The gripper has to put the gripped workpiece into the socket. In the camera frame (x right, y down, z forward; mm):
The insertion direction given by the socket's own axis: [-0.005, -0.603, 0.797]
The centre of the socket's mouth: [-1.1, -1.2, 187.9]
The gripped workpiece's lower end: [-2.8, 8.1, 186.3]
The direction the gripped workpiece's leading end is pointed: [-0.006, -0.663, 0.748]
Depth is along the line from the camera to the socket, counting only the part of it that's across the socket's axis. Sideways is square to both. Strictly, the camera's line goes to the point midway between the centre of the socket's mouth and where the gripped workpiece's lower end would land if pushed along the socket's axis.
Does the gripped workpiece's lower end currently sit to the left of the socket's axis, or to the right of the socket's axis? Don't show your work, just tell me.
left
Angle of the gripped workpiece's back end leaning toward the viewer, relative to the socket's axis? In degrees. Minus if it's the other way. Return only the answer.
-4
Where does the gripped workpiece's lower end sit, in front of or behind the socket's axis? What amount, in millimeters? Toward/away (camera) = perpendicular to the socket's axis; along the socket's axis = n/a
6.4 mm behind
